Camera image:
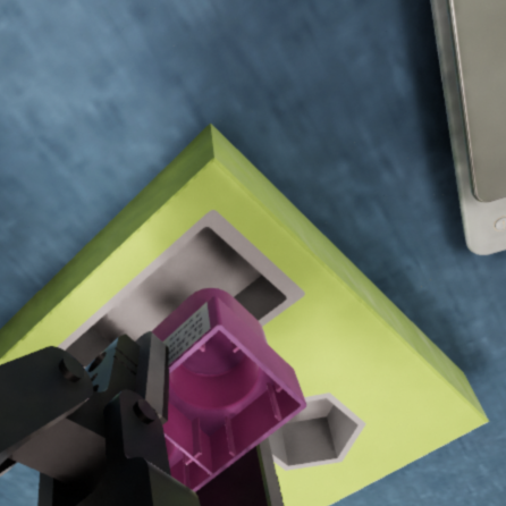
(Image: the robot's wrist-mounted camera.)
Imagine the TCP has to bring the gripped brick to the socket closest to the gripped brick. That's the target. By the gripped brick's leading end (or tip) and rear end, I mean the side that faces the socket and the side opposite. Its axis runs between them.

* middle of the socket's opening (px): (170, 326)
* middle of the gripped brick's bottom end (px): (171, 371)
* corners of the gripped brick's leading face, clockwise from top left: (74, 401), (211, 275), (276, 337), (138, 454)
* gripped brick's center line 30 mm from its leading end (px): (172, 424)
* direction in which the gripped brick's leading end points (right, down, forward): [0.07, -0.43, 0.90]
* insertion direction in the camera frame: [0.07, -0.62, 0.79]
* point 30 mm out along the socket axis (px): (170, 386)
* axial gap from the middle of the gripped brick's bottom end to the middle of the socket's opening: 22.5 mm
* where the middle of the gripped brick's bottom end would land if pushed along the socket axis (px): (172, 327)
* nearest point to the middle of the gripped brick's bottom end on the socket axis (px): (170, 370)
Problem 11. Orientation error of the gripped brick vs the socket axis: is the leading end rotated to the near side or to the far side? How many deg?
far side, 12 degrees
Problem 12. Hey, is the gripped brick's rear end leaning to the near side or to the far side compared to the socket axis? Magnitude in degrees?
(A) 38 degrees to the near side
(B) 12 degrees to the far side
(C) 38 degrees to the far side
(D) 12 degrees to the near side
D
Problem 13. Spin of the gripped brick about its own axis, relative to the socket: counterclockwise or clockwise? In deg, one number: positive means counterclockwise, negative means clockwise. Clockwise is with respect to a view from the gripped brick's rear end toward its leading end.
0
